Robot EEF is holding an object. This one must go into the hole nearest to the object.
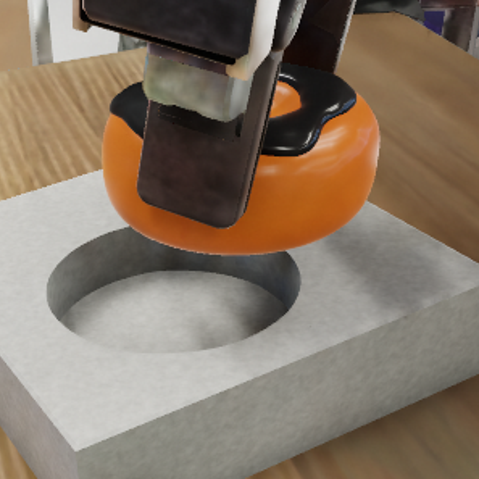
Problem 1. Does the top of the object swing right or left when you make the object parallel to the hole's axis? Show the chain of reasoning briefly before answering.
Leading end at (235,200)
10 mm back along its center line: (236,161)
If it were straight, that would be at (235,161)
The difference has a component of 1.4 px right
At about 4.43 px/mm, that's 1.4 / 4.43 = 0.3 mm
Its top leans asin(0.3 / 10) = 2° that way, so its leading end points left
Answer: left

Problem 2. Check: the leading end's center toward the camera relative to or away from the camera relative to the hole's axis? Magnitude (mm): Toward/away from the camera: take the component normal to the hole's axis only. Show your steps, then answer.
Leading end at (235,200), hole at (171,280)
Gap along the axis ≈ 20.7 mm
Pushed straight in, it lands at (234,274)
Its miss has a component of 4.1 px away from the camera
Scale that way ≈ 2.16 px/mm
Offset = 4.1 / 2.16 = 1.9 mm
Answer: away, 1.9 mm

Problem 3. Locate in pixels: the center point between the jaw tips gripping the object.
(232,159)

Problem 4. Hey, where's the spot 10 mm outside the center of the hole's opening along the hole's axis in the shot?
(170,245)

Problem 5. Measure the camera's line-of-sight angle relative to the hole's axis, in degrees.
57°

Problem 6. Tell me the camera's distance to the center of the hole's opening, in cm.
24.3 cm
